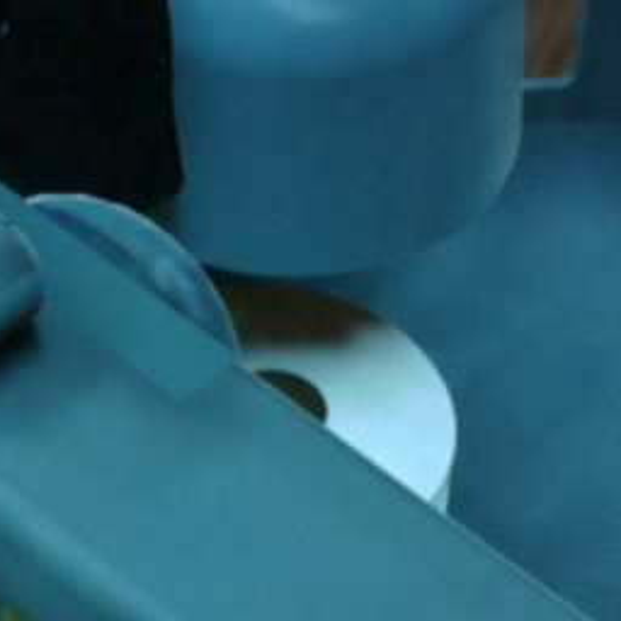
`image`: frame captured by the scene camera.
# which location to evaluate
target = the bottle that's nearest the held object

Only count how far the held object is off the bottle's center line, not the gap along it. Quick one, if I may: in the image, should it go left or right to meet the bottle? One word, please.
right
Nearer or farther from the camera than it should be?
farther
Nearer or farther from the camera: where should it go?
nearer
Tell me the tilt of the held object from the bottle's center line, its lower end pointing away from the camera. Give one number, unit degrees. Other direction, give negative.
-2
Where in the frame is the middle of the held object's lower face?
(290, 120)
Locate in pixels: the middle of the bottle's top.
(275, 408)
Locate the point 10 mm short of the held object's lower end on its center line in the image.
(293, 19)
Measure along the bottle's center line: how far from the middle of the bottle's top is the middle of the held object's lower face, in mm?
19.1 mm
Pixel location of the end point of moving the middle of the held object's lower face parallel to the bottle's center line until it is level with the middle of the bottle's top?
(265, 299)
